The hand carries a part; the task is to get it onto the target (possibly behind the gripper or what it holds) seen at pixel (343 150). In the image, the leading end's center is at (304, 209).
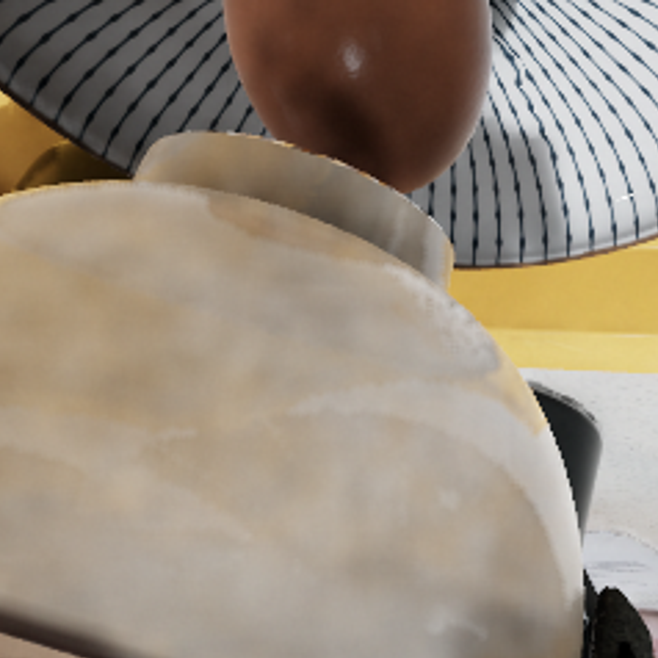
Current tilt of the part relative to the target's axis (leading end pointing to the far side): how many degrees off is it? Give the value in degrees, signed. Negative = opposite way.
-11.4
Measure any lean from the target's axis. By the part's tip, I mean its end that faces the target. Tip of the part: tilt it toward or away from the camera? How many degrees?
Away, 11.4°
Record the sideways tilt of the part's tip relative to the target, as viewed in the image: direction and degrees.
Right, 4.9°
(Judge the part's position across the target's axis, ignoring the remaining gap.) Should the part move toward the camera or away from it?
away
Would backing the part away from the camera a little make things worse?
No
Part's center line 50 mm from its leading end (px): (214, 532)
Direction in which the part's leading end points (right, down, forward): [0.24, -0.96, 0.11]
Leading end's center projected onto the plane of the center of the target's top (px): (320, 124)
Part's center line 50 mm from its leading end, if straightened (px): (244, 530)
